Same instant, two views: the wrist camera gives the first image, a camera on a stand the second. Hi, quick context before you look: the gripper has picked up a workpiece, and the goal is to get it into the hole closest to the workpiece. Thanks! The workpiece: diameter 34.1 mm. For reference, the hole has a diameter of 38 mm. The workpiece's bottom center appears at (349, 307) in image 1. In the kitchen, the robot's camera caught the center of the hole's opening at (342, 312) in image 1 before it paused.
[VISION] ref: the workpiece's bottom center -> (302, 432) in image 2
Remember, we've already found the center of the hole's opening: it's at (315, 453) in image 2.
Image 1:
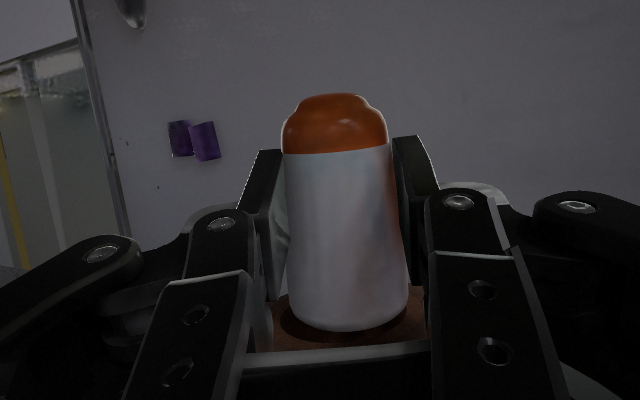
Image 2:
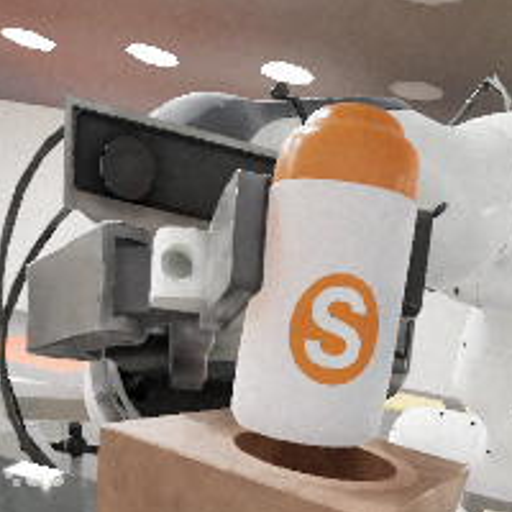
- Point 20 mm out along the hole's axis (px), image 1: (335, 248)
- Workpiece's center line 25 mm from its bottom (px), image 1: (341, 224)
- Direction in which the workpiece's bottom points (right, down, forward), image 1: [0.10, 0.97, 0.21]
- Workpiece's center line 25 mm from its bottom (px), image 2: (322, 315)
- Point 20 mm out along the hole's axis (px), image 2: (335, 362)
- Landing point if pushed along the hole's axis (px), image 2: (299, 446)
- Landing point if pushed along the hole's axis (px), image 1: (350, 317)
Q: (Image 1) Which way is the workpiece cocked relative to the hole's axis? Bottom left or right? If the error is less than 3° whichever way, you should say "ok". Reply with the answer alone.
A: ok
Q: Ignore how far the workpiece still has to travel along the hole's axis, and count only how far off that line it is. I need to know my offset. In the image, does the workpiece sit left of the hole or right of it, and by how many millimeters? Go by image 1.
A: Right of it, 2 mm
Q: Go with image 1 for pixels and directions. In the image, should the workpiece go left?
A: Yes
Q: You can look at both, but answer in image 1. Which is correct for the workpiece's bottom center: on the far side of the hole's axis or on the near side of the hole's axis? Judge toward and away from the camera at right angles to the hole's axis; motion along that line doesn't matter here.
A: Near side
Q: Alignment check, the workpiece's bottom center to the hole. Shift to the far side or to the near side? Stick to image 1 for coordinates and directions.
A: Far side
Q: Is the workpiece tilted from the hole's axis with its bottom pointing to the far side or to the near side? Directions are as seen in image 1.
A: Far side
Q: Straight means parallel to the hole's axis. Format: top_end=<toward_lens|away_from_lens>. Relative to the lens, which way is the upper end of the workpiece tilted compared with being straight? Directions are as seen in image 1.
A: top_end=toward_lens
